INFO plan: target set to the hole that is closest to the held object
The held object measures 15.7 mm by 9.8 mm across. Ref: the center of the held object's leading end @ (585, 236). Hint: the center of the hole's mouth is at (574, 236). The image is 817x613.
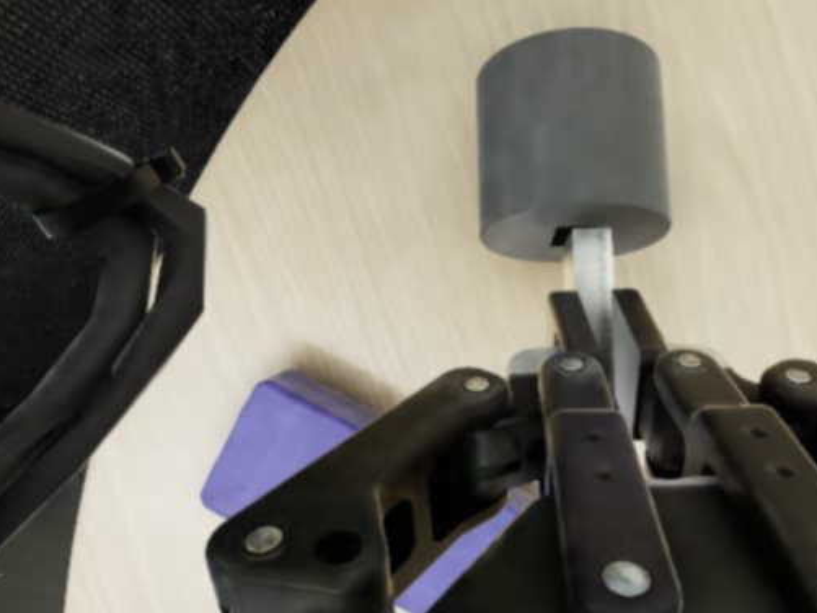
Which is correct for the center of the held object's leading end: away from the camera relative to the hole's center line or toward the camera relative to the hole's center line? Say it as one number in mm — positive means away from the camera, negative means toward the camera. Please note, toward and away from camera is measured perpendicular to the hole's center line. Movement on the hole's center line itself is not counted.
-7.9
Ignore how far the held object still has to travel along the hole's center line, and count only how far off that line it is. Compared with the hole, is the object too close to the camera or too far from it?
Too close
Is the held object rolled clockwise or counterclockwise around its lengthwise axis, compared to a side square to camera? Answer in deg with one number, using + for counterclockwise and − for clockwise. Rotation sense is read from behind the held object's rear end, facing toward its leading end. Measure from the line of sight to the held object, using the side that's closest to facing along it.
-12
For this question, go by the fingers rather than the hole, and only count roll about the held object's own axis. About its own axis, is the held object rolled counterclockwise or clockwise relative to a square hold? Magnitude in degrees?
2 degrees clockwise
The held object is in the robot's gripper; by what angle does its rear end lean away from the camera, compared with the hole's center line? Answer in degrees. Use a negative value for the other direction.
0
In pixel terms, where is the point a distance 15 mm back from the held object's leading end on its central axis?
(588, 292)
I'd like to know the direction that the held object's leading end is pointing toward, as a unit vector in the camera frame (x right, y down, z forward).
[-0.02, -0.99, 0.15]
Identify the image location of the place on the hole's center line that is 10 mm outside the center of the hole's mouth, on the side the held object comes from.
(576, 272)
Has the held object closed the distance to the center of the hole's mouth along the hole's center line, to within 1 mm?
No
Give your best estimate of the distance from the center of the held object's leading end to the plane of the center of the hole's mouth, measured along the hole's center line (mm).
2.7
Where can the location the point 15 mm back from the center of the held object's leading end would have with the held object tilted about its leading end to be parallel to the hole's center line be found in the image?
(588, 292)
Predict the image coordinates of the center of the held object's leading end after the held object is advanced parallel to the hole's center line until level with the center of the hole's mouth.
(585, 226)
